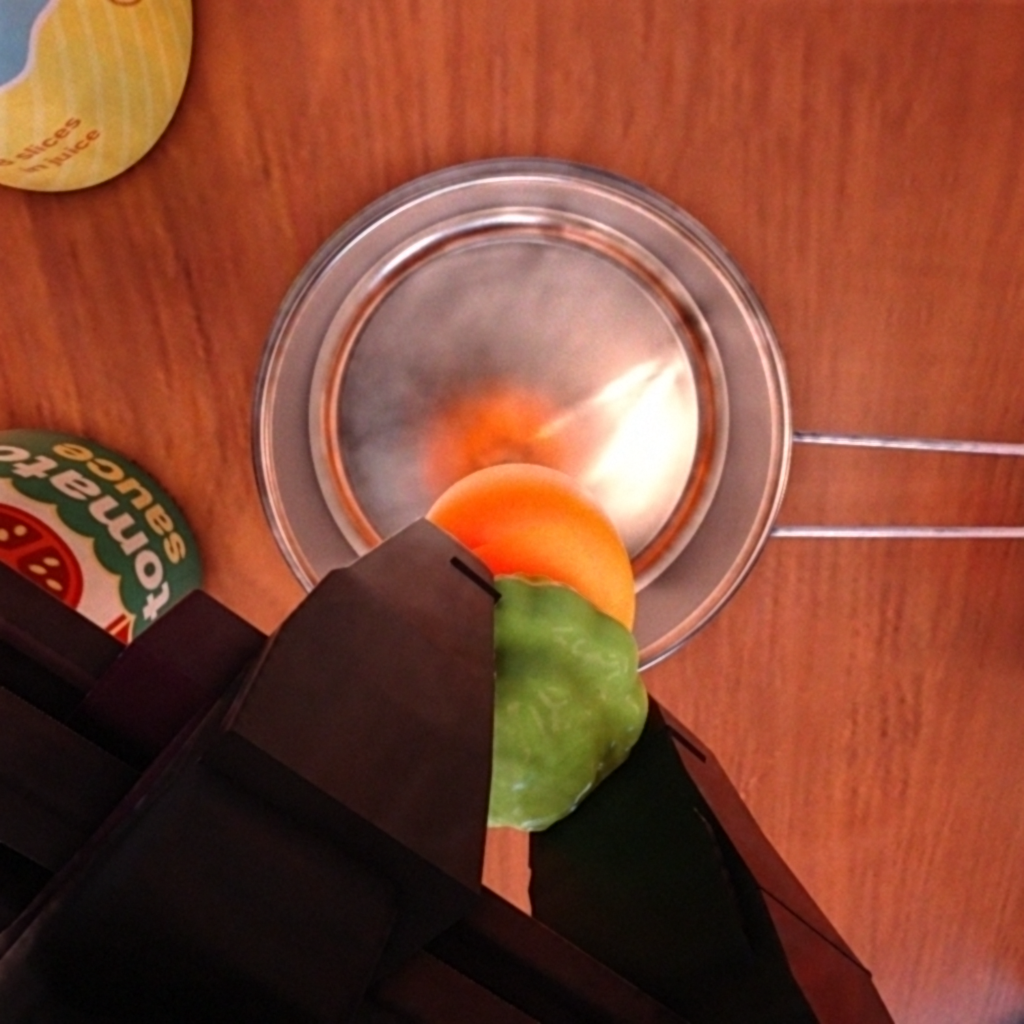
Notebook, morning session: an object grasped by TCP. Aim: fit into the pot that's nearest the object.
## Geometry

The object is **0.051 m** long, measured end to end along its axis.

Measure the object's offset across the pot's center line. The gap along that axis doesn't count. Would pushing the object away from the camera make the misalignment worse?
Yes
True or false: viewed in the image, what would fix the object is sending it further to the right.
True
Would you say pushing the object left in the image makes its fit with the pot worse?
Yes
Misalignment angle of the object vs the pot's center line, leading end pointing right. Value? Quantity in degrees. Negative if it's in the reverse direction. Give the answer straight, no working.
1
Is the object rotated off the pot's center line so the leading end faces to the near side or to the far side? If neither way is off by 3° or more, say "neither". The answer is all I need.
neither
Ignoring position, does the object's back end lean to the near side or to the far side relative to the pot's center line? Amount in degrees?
near side, 1°
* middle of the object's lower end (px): [517, 563]
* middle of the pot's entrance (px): [524, 468]
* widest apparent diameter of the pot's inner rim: 515 px
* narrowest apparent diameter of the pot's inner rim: 508 px
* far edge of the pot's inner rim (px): [544, 687]
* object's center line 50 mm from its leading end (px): [521, 748]
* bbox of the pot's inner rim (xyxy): [265, 178, 779, 686]
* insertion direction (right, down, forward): [-0.02, -0.32, 0.95]
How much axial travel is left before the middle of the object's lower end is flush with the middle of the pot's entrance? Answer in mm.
Unclear when looking along the axis: probably 0 to 8 mm. A look from the side would help.
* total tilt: 1°
